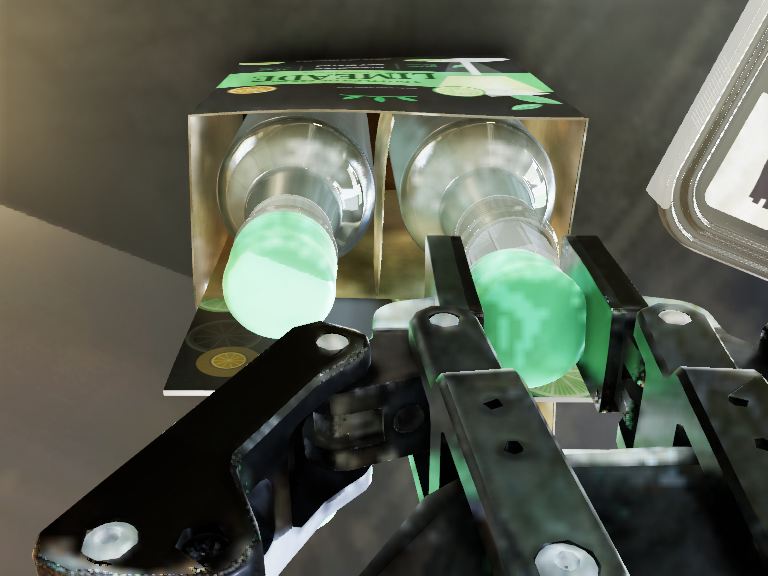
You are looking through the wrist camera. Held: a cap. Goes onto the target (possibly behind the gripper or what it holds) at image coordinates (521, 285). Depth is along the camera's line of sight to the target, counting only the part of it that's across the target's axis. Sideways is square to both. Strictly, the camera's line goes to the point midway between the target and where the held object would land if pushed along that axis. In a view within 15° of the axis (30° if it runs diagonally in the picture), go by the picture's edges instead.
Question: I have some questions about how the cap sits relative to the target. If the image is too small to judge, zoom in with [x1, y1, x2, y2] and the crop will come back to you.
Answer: [320, 200, 570, 450]
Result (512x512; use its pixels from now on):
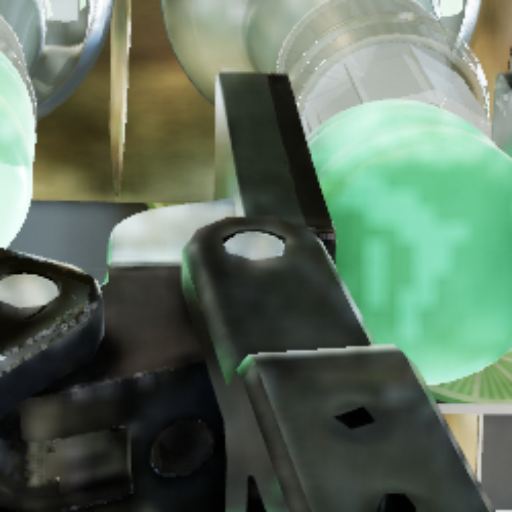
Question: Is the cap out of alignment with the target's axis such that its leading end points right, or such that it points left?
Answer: left
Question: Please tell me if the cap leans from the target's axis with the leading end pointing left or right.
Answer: left
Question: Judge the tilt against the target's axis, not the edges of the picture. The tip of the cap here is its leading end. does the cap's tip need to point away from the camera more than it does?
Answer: no
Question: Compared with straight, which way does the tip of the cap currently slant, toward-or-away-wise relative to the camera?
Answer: Away from the camera
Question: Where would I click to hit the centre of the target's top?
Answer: [413, 174]
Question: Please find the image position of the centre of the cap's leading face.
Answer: [389, 215]
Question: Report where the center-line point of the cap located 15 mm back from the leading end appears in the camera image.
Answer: [419, 254]
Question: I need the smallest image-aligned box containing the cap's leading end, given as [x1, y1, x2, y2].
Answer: [271, 98, 507, 328]
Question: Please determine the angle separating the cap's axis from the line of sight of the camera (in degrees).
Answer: 19 degrees
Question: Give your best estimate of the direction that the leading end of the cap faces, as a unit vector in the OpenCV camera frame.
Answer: [-0.04, -0.23, 0.97]
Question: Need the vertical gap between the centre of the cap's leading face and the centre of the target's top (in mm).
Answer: 9.9 mm
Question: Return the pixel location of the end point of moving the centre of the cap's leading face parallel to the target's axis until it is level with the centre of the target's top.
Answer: [372, 176]
